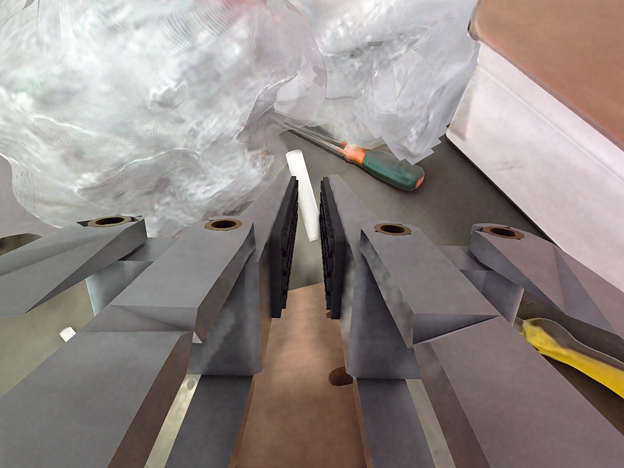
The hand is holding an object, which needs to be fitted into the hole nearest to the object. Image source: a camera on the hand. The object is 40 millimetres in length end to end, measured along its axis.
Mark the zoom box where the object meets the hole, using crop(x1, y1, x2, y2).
crop(230, 170, 450, 390)
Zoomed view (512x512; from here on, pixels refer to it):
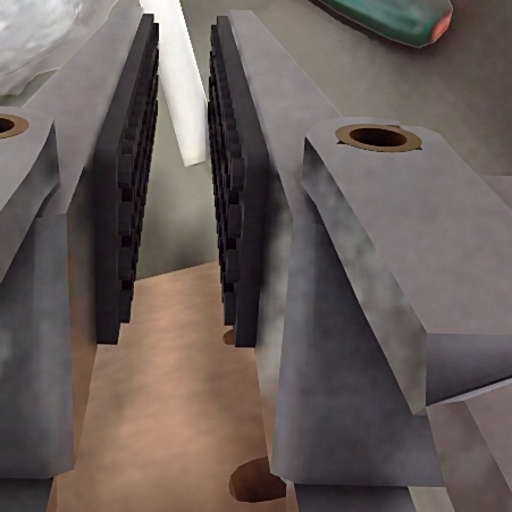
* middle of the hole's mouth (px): (248, 333)
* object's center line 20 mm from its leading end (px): (175, 61)
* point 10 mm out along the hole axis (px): (236, 285)
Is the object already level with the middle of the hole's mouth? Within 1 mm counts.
no
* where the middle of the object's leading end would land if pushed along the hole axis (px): (249, 340)
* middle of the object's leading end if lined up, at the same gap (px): (203, 160)
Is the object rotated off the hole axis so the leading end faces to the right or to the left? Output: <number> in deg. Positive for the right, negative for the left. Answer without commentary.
1
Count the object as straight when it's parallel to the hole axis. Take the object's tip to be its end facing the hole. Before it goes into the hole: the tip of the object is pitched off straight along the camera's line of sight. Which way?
Toward the lens
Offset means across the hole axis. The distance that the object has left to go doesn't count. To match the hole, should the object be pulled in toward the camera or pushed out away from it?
Pushed out
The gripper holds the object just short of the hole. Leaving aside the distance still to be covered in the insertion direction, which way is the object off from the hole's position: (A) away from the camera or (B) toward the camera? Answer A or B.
B
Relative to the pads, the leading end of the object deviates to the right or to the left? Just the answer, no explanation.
right
